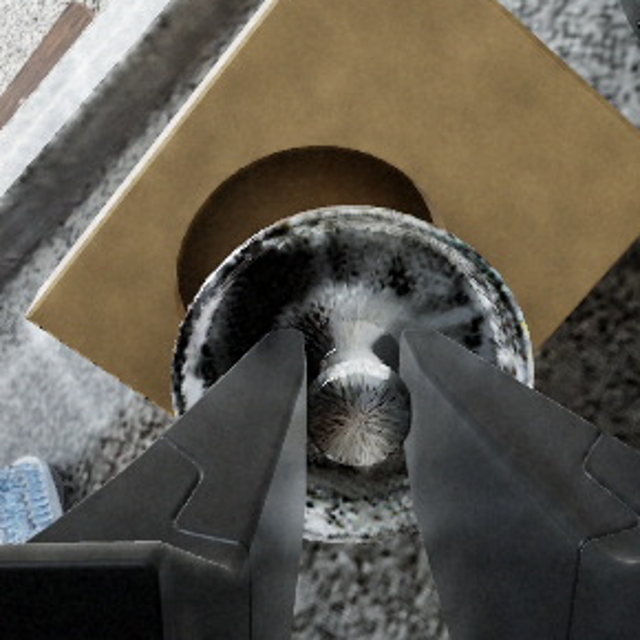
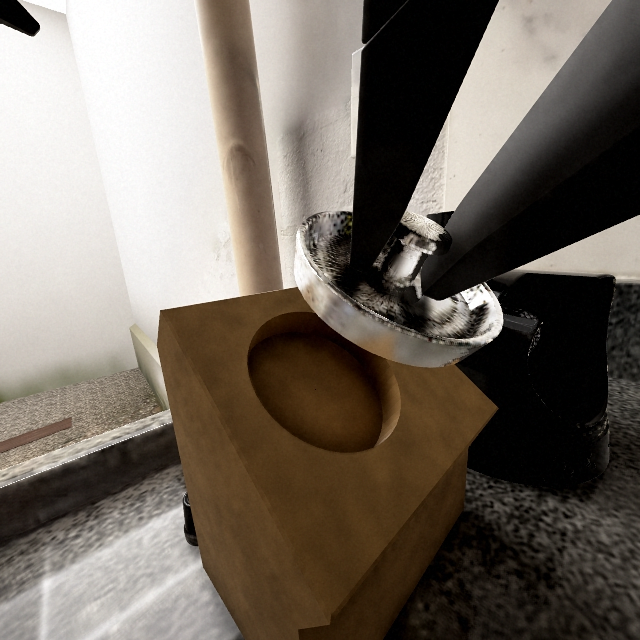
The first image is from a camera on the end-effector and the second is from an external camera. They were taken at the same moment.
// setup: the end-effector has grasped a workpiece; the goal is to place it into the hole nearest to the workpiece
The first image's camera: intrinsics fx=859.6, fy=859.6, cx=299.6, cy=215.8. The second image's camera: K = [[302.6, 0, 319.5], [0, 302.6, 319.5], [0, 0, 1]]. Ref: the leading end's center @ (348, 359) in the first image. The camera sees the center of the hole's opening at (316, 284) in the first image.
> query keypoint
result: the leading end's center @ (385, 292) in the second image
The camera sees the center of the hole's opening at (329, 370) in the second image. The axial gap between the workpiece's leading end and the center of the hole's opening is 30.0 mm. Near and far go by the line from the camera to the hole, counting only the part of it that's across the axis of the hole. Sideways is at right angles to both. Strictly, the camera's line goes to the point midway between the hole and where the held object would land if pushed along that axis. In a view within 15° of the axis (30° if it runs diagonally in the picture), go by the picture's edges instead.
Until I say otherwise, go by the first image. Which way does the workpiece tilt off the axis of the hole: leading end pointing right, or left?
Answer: Right

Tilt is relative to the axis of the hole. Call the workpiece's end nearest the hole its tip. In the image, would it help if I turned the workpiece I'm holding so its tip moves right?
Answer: No

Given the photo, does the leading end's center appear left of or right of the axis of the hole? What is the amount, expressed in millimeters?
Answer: Right, 0.2 mm

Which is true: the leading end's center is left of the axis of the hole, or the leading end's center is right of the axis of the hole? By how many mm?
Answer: Right, 0.2 mm
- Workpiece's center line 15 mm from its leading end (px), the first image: (358, 413)
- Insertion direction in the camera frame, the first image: [-0.11, -0.25, 0.96]
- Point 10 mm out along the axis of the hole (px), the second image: (344, 348)
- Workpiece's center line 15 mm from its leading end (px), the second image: (419, 232)
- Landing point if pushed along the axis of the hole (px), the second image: (330, 370)
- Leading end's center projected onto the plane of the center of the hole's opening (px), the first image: (318, 285)
